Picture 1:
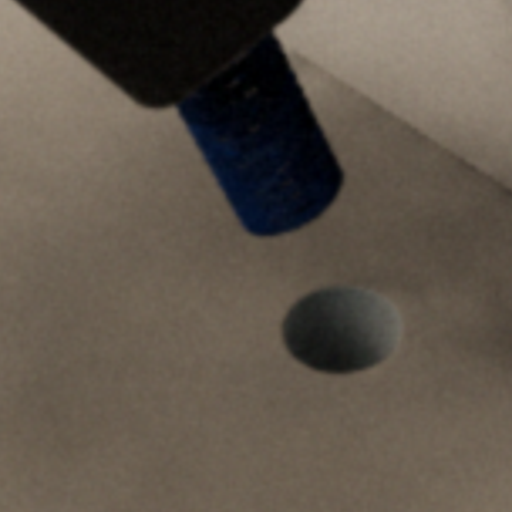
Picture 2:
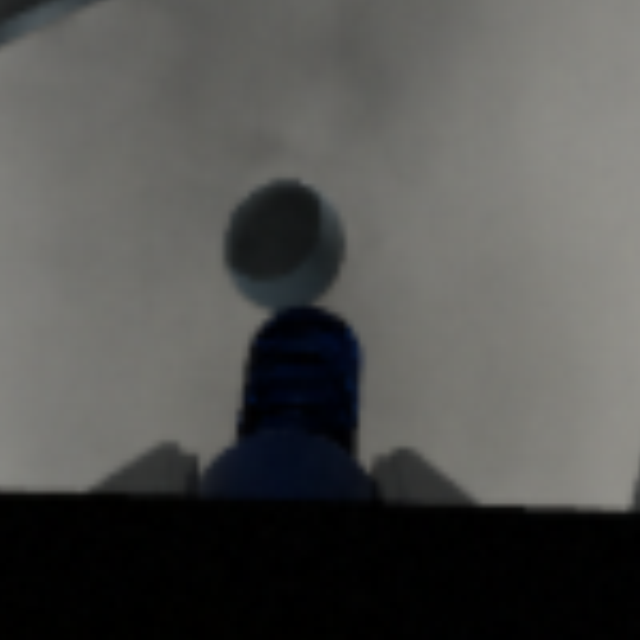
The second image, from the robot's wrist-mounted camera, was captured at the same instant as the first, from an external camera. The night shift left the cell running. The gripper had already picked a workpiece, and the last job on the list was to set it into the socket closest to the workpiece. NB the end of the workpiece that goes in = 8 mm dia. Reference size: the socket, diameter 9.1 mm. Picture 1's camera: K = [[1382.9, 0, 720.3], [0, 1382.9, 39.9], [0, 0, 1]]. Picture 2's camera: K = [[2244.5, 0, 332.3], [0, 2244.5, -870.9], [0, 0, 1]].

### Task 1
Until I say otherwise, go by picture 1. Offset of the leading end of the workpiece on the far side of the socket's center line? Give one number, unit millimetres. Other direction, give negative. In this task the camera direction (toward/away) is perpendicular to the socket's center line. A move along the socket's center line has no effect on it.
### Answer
-1
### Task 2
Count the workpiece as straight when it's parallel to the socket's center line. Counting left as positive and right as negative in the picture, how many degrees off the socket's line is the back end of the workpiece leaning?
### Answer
23°
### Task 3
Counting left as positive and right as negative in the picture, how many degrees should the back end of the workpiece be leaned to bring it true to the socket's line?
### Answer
-23°
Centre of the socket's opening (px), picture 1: (343, 327)
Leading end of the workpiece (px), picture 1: (292, 197)
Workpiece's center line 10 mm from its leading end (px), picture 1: (237, 93)
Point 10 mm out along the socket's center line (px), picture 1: (349, 238)
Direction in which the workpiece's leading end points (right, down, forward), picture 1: [0.20, 0.79, 0.58]
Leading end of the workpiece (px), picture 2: (305, 356)
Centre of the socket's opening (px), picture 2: (285, 245)
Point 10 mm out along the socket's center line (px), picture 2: (304, 272)
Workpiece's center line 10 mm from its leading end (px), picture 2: (295, 449)
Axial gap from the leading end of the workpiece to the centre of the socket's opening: 15 mm
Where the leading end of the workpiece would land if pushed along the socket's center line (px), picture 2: (275, 308)
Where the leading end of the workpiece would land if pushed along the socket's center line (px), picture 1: (287, 336)
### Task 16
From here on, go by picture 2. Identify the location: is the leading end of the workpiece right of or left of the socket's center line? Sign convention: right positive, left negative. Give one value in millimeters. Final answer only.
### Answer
-1
